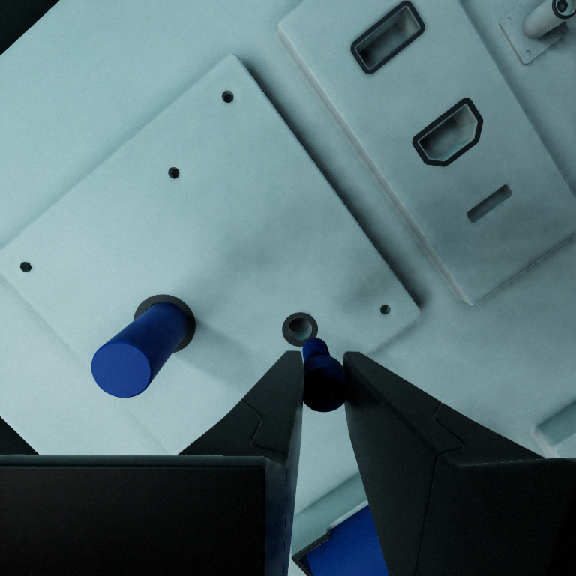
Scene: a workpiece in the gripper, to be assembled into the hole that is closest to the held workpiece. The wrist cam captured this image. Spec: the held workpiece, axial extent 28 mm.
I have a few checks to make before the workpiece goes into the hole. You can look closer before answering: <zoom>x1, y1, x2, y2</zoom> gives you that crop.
<zoom>250, 290, 360, 400</zoom>
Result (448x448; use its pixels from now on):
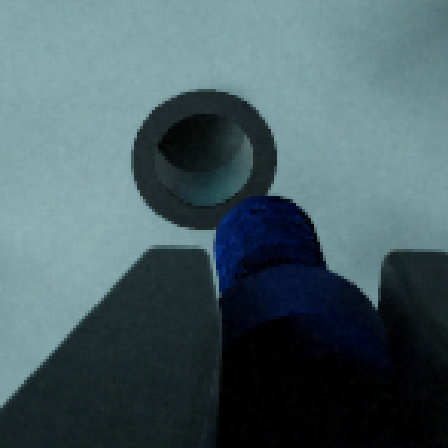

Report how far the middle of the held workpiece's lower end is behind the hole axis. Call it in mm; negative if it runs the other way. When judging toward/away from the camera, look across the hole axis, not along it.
1.5

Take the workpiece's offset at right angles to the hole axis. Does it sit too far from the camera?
Yes.
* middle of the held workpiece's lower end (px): (264, 241)
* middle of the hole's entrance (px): (204, 160)
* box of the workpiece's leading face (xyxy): [213, 192, 315, 289]
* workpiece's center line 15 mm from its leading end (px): (283, 319)
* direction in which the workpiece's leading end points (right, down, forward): [-0.02, -0.21, 0.98]
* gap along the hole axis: 18.2 mm
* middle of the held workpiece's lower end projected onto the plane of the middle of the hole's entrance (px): (246, 168)
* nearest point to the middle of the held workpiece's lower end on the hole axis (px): (216, 232)
